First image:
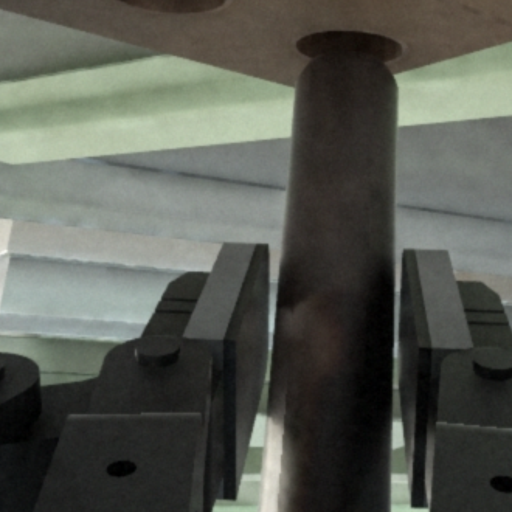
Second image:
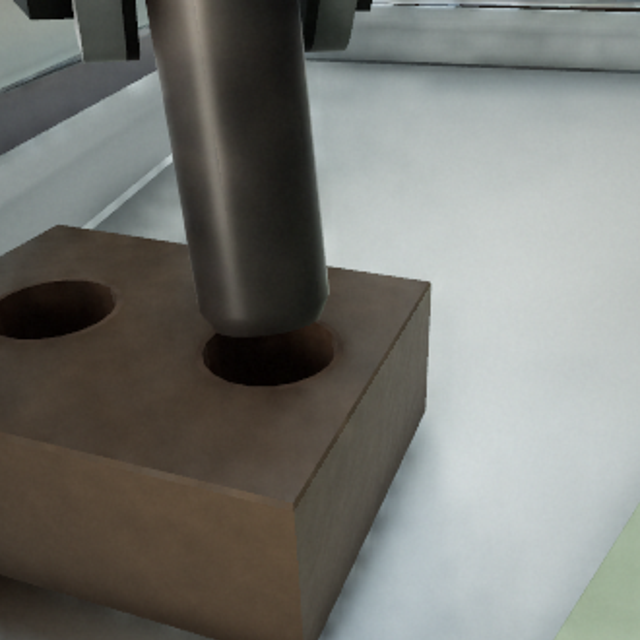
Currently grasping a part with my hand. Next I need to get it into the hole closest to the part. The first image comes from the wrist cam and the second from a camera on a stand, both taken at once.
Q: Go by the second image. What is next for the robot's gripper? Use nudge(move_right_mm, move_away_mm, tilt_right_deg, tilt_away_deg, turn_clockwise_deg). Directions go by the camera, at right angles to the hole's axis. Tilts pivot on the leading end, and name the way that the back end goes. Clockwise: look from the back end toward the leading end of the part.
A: nudge(0.1, 0.0, 3, -15, 0)
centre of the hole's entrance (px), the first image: (349, 48)
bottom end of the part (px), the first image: (347, 73)
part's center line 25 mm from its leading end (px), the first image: (340, 204)
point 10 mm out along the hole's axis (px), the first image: (346, 103)
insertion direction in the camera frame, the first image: [0.05, -0.98, 0.21]
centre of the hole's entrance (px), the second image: (270, 348)
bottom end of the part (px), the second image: (267, 320)
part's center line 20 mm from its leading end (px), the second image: (247, 174)
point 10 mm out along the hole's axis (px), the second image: (265, 285)
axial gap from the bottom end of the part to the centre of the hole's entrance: 4.6 mm
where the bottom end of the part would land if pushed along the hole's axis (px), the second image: (269, 348)
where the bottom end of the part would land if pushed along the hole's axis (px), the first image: (348, 48)
